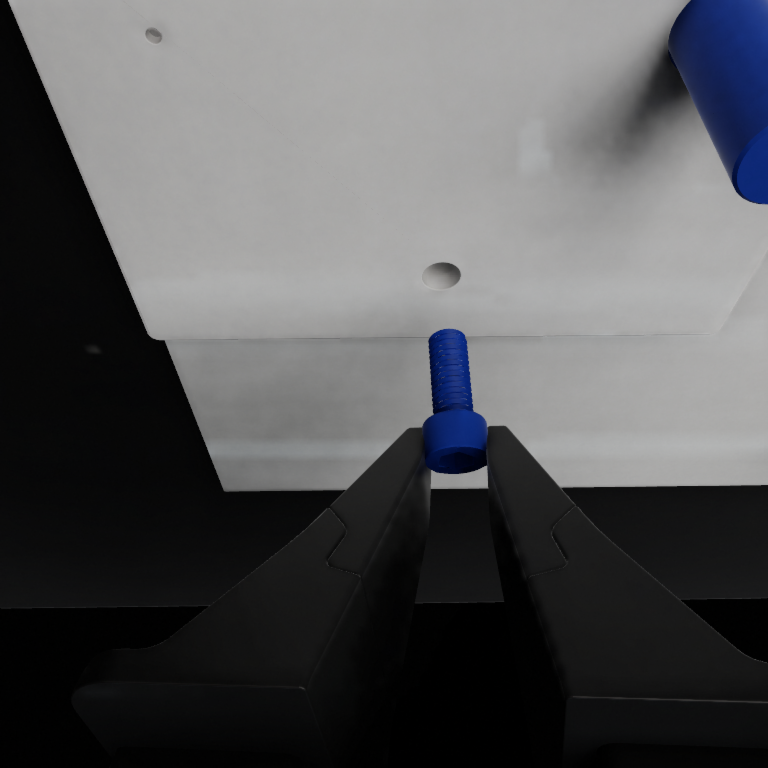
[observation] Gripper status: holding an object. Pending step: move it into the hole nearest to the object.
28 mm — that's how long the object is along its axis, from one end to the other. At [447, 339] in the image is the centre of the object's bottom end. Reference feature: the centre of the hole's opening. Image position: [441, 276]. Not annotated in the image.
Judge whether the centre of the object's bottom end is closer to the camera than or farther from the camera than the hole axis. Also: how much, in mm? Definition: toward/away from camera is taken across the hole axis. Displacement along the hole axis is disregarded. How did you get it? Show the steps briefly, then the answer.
Leading end at [447, 339], hole at [441, 276]
Gap along the axis ≈ 23.7 mm
Pushed straight in, it lands at [440, 260]
Its miss has a component of 16.1 px closer to the camera
Scale that way ≈ 3.05 px/mm
Offset = 16.1 / 3.05 = 5.3 mm
Answer: 5.3 mm closer
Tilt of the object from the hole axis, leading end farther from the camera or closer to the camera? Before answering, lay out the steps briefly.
If it were straight, the object would be seen about 51° from end-on
It's seen about 55° from end-on
Its back end leans 55 - 51 = 4° farther from the camera, so its leading end points closer to the camera
Answer: Closer
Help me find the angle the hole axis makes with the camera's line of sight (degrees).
46
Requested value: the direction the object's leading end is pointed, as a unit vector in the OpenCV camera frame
[-0.02, -0.85, 0.52]
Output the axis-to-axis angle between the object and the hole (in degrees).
4
